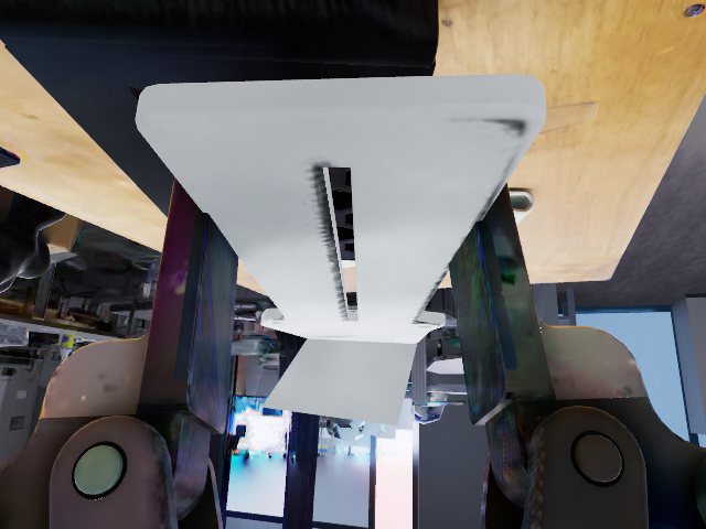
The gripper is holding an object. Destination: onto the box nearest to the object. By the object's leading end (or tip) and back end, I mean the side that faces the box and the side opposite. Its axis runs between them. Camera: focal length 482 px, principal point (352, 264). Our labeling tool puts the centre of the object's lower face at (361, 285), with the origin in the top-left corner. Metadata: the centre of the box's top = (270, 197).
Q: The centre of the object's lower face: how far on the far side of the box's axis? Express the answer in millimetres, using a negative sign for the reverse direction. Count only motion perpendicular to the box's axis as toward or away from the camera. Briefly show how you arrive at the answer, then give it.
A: Leading end at (361, 285), box at (270, 197)
Gap along the axis ≈ 29.6 mm
Pushed straight on, it lands at (364, 183)
Its miss has a component of 21.2 px toward the camera
Scale that way ≈ 1.42 px/mm
Offset = 21.2 / 1.42 = 14.9 mm
=> -14.9
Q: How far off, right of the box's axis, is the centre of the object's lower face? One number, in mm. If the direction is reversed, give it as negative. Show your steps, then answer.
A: Leading end at (361, 285), box at (270, 197)
Gap along the axis ≈ 29.6 mm
Pushed straight on, it lands at (364, 183)
Its miss has a component of 92.6 px right
Scale that way ≈ 3.41 px/mm
Offset = 92.6 / 3.41 = 27.2 mm
=> 27.2
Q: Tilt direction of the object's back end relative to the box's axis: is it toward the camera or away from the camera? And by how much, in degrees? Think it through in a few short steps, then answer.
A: If it were straight, the object would be seen about 76° from end-on
It's seen about 76° from end-on
Its back end leans 76 - 76 = 0°
=> 0°
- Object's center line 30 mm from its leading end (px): (357, 403)
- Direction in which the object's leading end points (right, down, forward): [0.03, -0.96, 0.28]
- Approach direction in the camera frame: [0.04, -0.96, 0.28]
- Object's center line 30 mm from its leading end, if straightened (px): (357, 403)
